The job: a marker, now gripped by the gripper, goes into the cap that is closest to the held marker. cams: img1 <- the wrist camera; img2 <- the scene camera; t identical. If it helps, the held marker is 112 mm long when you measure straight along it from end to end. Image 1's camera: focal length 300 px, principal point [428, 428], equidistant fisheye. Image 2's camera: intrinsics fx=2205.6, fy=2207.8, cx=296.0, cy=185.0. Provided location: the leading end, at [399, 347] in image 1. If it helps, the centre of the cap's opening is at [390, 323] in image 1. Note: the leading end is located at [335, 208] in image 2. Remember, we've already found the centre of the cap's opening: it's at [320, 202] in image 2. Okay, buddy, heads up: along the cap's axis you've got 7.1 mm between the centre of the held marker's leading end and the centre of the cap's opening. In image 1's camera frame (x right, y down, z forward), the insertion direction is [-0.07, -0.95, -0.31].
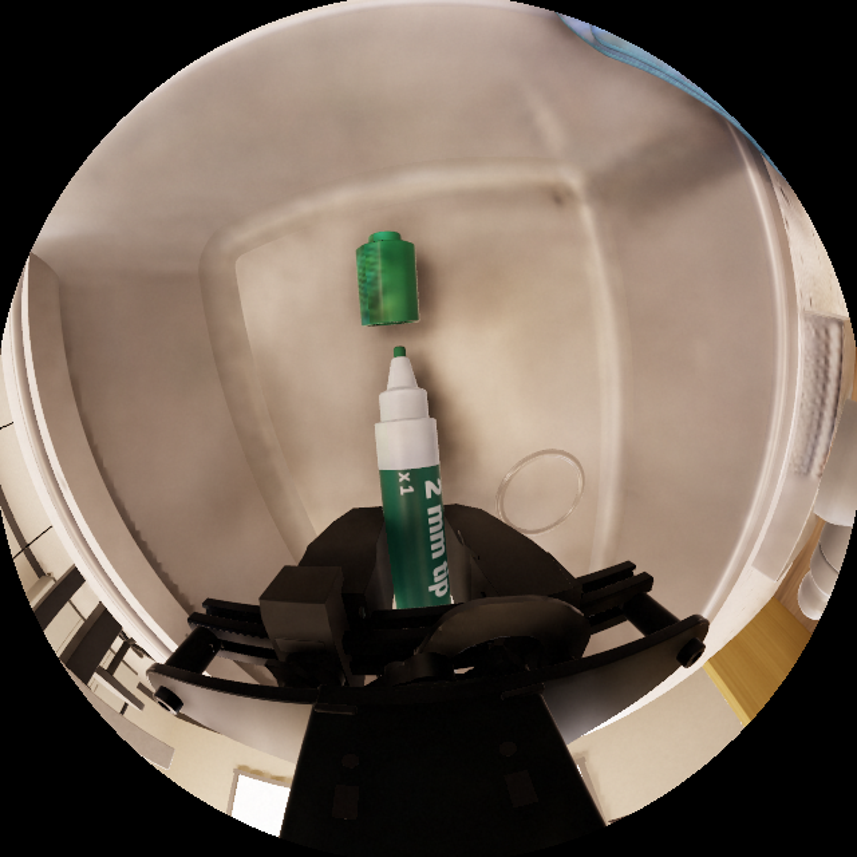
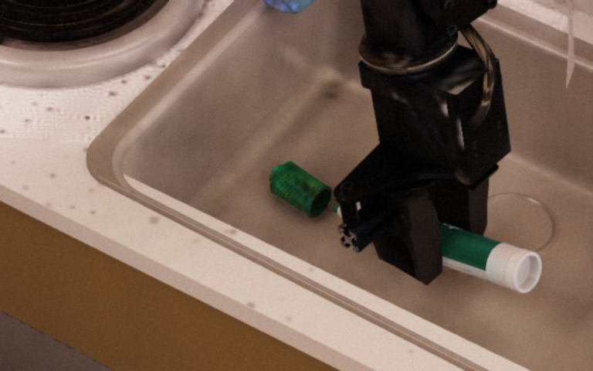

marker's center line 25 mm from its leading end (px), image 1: [406, 432]
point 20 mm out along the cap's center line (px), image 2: [354, 224]

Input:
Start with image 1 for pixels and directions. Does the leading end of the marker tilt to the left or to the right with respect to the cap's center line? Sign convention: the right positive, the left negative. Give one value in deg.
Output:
1

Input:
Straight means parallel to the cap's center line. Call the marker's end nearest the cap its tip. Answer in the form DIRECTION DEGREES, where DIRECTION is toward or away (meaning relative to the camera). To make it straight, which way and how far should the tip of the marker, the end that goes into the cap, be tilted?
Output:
toward 19

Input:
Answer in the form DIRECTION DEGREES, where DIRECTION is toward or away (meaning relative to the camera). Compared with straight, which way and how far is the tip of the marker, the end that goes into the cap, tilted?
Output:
away 19
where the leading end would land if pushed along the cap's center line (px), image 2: [323, 200]
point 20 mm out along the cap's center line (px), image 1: [396, 390]
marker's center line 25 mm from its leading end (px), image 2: [375, 221]
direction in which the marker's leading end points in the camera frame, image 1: [-0.09, -1.00, 0.03]
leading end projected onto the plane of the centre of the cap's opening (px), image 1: [397, 323]

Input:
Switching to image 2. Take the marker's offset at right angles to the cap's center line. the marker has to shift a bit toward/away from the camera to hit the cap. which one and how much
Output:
toward, 1.3 mm

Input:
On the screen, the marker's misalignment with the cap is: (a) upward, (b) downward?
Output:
(a) upward
